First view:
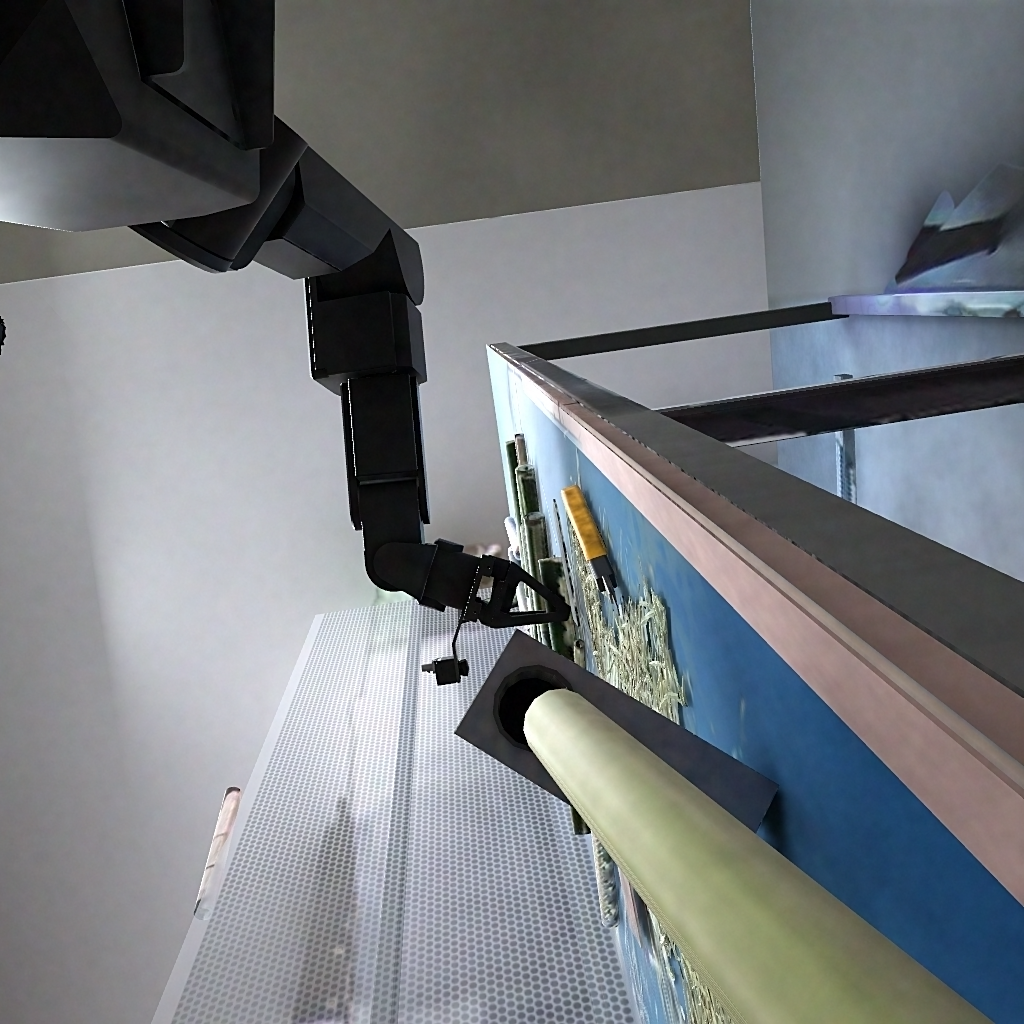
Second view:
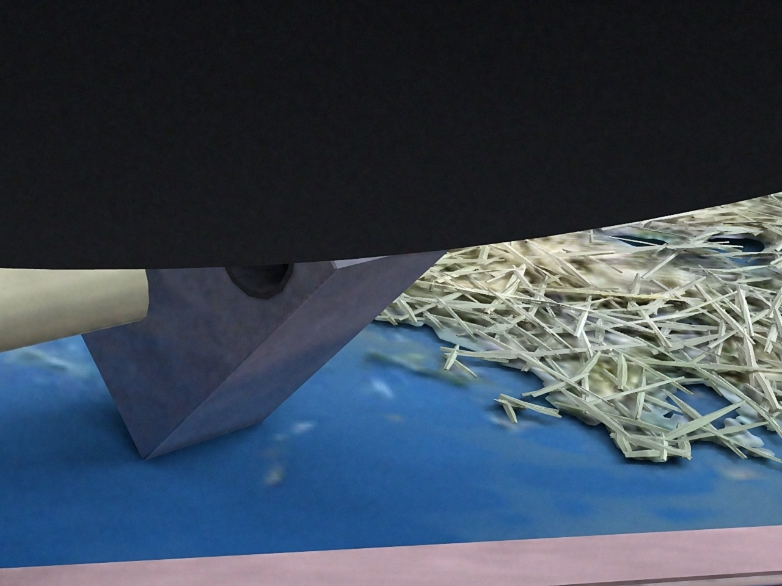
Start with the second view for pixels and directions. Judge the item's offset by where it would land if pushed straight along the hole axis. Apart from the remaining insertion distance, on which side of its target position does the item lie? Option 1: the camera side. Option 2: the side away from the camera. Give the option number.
2
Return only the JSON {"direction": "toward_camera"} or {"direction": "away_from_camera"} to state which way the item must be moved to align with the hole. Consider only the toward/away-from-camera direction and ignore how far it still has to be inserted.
{"direction": "toward_camera"}
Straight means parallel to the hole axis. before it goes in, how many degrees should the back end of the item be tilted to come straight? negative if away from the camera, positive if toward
+17°
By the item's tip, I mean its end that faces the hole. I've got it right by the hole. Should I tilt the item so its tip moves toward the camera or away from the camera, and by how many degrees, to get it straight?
Tip away from the camera, 17°
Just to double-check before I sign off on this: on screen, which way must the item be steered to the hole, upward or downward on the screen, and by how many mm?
Upward, 1.5 mm
